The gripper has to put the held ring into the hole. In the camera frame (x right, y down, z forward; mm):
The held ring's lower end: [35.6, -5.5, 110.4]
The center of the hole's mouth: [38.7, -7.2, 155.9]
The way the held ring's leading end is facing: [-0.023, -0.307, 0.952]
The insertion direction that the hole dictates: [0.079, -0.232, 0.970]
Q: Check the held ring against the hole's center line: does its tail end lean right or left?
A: right

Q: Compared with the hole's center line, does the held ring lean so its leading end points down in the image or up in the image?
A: up

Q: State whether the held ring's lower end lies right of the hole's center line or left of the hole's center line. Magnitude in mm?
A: right, 0.4 mm

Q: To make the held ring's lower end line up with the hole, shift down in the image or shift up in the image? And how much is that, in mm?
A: down, 8.9 mm
